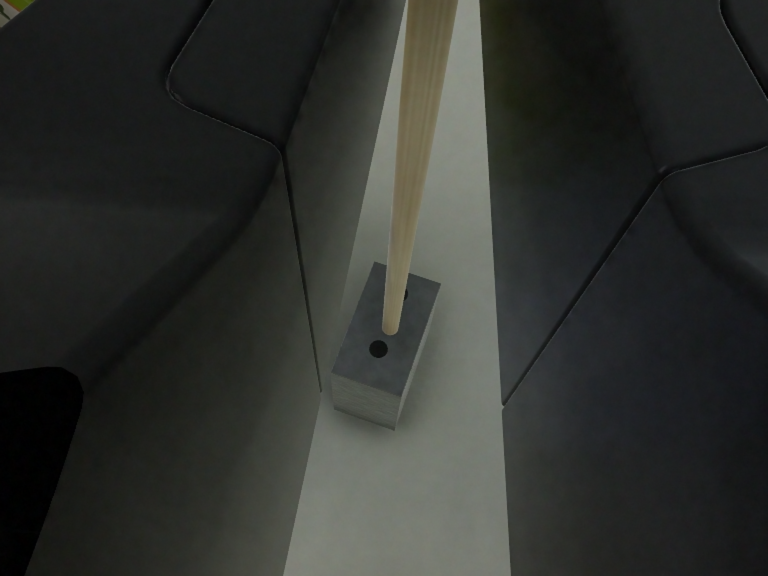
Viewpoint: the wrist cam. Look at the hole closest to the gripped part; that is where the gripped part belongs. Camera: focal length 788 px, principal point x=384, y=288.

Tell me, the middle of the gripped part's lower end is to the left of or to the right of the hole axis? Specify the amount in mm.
right, 2.9 mm
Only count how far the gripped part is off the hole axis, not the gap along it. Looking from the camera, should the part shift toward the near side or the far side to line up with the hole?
Near side
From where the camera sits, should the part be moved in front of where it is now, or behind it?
in front
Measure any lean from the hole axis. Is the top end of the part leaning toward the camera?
Yes
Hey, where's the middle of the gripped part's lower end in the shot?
x=390, y=327
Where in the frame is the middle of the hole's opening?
x=378, y=349
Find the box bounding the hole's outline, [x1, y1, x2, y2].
[369, 340, 387, 358]
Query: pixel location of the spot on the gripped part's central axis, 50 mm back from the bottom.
x=396, y=277
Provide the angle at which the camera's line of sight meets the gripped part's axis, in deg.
15 degrees
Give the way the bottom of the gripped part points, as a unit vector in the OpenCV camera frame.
[-0.03, 0.30, 0.95]
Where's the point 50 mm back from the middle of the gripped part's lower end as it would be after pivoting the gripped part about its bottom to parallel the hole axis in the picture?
x=398, y=257
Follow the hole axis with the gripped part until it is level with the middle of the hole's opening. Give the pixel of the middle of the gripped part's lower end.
x=388, y=337
